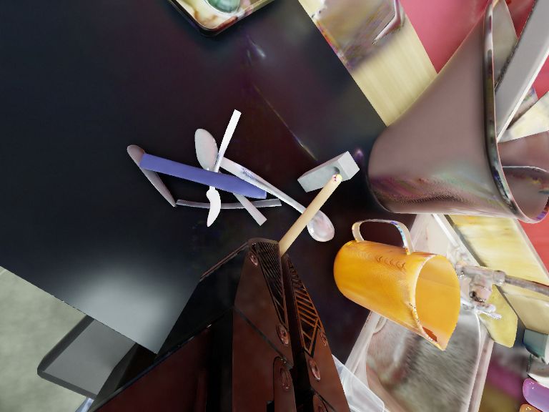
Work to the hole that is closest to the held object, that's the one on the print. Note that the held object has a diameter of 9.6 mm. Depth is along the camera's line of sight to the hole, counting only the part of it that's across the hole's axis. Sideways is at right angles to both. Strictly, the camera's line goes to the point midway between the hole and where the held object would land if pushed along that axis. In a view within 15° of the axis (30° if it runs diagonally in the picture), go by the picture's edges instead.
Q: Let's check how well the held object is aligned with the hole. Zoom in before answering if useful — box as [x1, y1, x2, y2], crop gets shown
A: [270, 140, 370, 240]
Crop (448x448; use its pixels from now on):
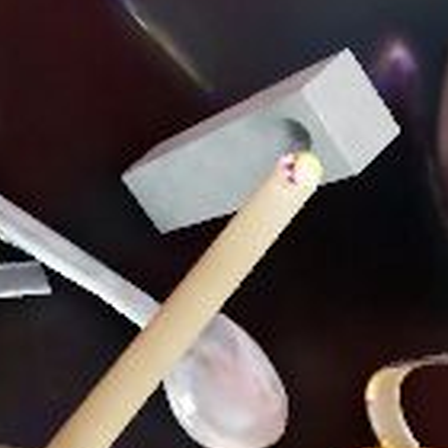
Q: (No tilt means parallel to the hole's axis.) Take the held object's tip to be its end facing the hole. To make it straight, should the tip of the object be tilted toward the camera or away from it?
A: The tip should be tilted 11° toward the camera.
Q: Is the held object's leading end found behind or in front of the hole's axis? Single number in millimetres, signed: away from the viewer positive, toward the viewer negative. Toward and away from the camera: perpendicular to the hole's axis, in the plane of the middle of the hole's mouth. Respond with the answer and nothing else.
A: -2
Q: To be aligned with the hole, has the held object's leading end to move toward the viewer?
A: No
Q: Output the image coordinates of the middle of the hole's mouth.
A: (290, 138)
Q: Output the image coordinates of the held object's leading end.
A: (307, 162)
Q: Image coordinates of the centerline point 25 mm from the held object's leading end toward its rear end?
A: (256, 226)
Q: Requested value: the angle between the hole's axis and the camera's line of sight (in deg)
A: 48
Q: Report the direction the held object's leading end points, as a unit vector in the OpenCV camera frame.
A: [0.61, -0.60, 0.51]
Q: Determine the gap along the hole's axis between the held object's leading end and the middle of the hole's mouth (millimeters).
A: 4
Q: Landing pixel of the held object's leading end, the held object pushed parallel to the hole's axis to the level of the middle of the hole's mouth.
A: (317, 153)
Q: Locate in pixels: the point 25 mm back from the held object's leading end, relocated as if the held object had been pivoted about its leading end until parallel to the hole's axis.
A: (236, 229)
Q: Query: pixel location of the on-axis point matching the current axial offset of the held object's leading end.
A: (281, 147)
